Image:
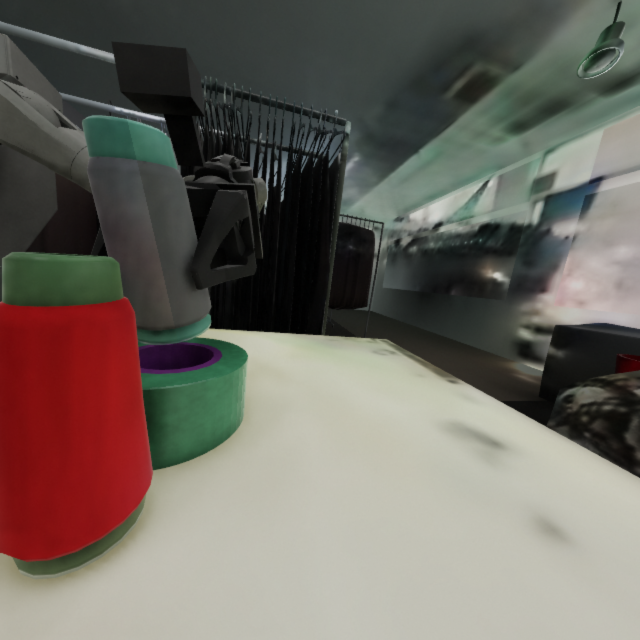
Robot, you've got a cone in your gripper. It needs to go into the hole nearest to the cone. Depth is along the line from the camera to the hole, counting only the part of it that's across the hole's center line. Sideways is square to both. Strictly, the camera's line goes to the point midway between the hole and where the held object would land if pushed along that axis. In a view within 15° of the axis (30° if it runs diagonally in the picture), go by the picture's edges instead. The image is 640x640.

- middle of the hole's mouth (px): (173, 355)
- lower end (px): (174, 327)
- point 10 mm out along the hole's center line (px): (174, 341)
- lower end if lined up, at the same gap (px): (174, 327)
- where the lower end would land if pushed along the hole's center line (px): (174, 355)

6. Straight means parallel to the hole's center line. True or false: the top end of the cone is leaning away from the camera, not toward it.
False

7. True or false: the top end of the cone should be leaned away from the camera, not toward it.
True

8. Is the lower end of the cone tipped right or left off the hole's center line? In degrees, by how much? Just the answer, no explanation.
11.4° right

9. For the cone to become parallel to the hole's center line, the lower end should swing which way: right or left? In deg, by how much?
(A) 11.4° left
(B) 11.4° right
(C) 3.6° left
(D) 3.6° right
A

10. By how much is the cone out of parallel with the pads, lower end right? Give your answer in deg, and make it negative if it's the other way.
-0.9
